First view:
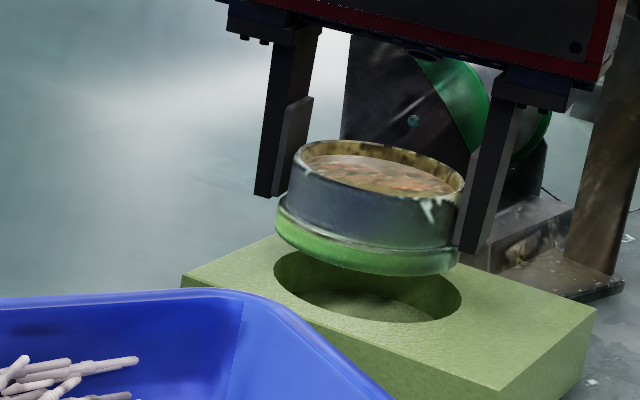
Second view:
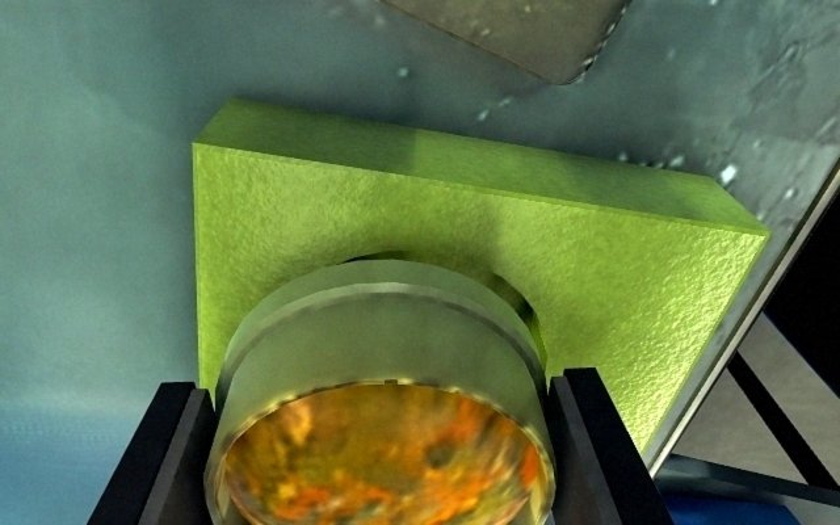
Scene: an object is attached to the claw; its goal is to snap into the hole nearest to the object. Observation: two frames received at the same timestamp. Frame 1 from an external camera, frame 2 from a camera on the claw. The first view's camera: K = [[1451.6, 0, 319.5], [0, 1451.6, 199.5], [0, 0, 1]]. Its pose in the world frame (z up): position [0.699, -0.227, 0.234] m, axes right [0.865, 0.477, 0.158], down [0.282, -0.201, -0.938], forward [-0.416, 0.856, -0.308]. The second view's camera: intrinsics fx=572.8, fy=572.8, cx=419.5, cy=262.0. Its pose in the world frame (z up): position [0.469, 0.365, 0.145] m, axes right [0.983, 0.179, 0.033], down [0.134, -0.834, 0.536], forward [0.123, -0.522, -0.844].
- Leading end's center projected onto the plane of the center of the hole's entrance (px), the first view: (360, 274)
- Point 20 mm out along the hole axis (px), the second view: (407, 430)
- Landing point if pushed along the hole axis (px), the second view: (385, 350)
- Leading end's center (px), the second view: (384, 388)
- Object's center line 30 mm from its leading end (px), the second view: (383, 500)
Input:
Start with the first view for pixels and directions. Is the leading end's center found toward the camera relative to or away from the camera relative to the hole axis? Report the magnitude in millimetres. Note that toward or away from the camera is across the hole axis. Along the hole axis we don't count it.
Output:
Away, 8 mm
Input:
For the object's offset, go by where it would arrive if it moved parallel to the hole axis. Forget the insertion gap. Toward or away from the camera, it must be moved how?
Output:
Toward the camera
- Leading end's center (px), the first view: (366, 241)
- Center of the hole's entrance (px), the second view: (406, 370)
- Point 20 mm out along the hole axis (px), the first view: (376, 235)
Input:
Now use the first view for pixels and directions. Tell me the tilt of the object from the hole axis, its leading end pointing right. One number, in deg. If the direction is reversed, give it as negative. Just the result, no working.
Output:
-1
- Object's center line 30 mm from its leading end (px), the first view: (380, 170)
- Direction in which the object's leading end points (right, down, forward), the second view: [-0.05, -0.53, 0.84]
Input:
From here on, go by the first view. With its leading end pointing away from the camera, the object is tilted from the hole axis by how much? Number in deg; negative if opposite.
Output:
0
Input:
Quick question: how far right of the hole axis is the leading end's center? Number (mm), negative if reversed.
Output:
-3
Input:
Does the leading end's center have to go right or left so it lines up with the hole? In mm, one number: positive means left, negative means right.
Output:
-3
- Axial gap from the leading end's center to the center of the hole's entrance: 14 mm
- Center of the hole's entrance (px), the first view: (367, 283)
